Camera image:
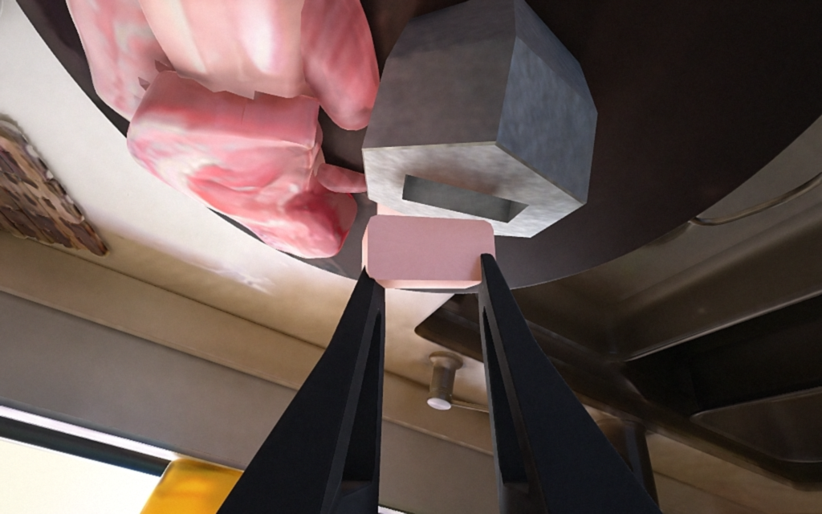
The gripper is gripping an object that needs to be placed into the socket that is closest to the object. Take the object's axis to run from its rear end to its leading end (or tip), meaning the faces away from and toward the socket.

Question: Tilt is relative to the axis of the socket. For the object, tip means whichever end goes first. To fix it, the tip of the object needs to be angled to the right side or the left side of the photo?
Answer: It needs to be angled to the right side.
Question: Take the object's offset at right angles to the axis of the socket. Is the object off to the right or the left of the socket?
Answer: It's off to the left.
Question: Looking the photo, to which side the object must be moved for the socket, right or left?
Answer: Right
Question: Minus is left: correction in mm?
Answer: 10.0 mm
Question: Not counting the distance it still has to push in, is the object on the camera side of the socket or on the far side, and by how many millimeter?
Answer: On the camera side, 2.3 mm.
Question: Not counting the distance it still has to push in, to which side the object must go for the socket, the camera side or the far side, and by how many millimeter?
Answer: To the far side, 2.3 mm.
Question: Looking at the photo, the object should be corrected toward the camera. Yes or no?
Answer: No
